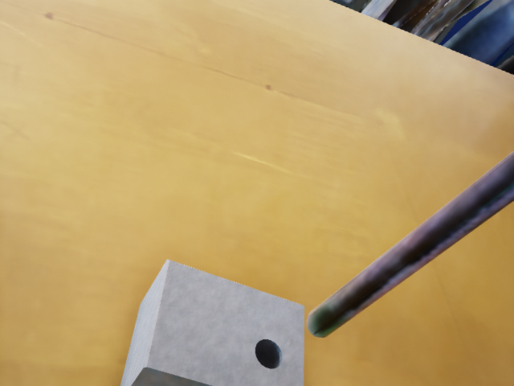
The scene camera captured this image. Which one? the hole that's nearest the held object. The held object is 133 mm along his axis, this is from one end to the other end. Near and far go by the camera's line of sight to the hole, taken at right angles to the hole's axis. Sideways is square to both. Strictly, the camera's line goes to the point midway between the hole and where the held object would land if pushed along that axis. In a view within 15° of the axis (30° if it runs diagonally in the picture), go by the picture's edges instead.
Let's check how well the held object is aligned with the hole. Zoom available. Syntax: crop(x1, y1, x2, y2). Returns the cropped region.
crop(250, 226, 410, 386)
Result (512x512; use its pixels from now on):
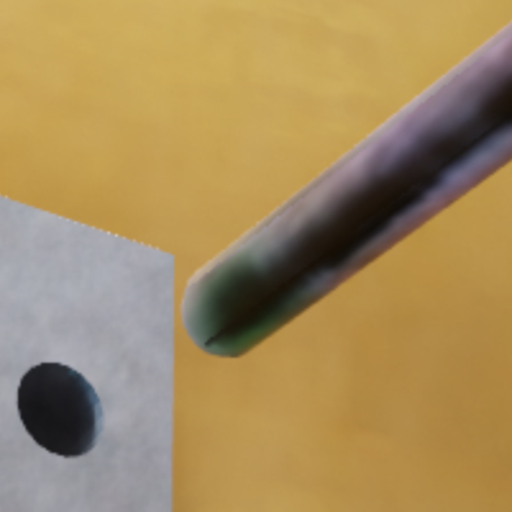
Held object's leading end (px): [208, 323]
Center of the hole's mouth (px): [60, 409]
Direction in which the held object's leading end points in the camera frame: [-0.54, 0.58, 0.61]
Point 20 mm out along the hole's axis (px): [148, 319]
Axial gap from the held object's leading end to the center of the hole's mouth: 27.2 mm
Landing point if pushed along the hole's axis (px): [83, 445]
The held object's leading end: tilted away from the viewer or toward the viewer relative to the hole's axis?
Toward
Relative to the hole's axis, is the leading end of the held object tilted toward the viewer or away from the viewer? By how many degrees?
4° toward
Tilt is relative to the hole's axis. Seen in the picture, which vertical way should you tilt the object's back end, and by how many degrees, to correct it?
Up, 5°
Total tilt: 7°
